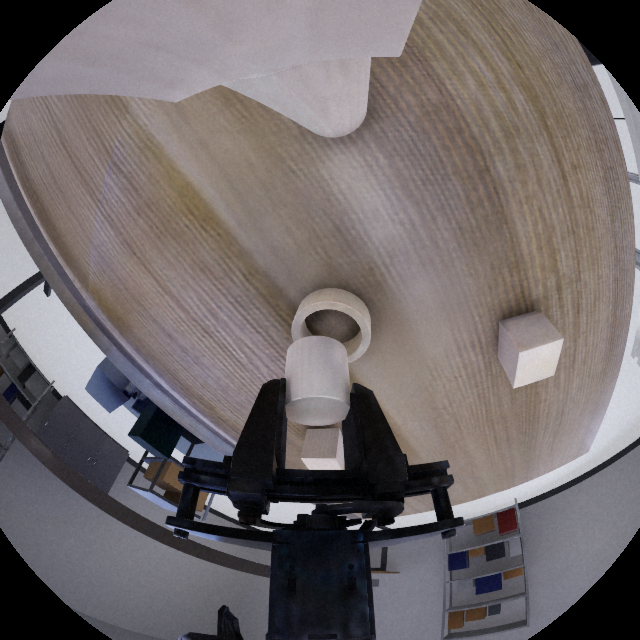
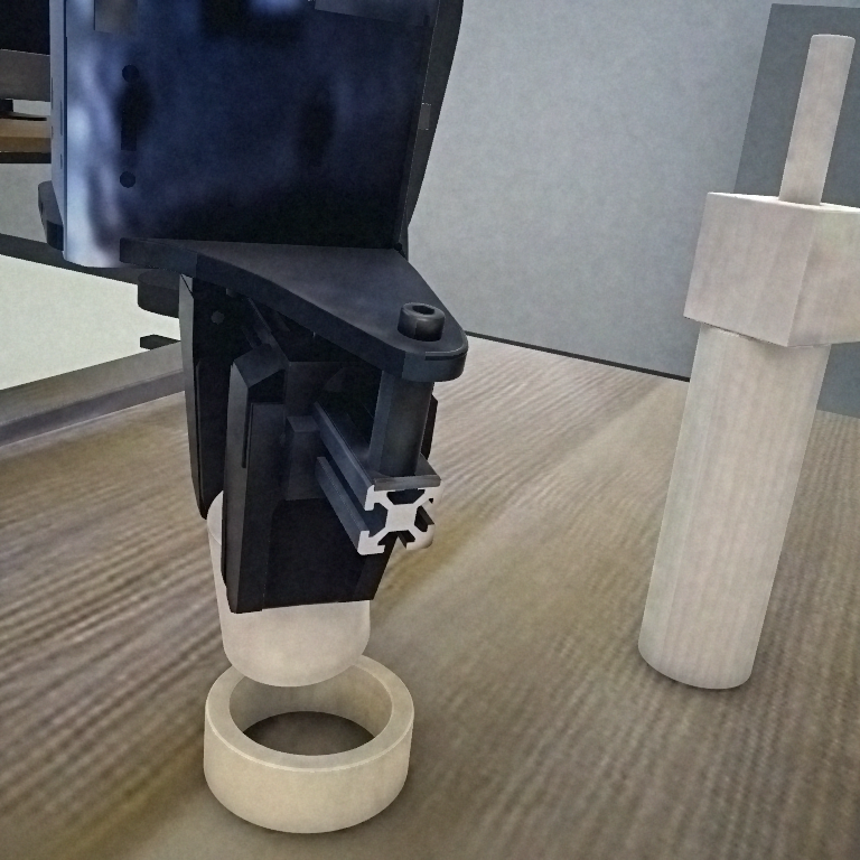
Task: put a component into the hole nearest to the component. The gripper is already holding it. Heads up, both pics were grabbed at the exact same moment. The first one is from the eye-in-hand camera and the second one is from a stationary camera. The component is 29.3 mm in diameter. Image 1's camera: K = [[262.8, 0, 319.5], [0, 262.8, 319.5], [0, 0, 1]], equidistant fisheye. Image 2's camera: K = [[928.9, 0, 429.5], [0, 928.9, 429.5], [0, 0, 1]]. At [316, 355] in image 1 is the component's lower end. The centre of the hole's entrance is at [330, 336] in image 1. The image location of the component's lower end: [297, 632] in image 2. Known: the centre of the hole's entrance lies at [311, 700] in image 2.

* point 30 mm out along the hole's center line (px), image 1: [322, 378]
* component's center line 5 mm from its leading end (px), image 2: [295, 614]
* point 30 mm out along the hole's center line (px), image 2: [321, 567]
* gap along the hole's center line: 13 mm
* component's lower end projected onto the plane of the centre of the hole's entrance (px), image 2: [293, 688]
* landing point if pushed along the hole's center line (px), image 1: [320, 338]

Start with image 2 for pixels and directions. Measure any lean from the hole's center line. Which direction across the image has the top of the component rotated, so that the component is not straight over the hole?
Left

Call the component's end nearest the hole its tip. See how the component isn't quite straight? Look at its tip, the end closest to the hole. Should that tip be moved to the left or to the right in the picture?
Left

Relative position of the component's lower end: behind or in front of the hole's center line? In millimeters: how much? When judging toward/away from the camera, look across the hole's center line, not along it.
4 mm behind

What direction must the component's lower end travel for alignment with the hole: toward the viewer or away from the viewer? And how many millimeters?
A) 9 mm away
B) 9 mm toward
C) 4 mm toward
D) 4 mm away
C

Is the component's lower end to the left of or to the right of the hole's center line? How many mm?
4 mm left

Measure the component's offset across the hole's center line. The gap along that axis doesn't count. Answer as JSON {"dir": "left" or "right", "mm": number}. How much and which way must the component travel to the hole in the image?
{"dir": "right", "mm": 4}

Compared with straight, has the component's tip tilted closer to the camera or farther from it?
Farther from the camera.

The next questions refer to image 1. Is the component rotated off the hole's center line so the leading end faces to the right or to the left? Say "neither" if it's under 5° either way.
left

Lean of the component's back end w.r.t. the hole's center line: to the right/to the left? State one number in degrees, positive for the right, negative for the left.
10
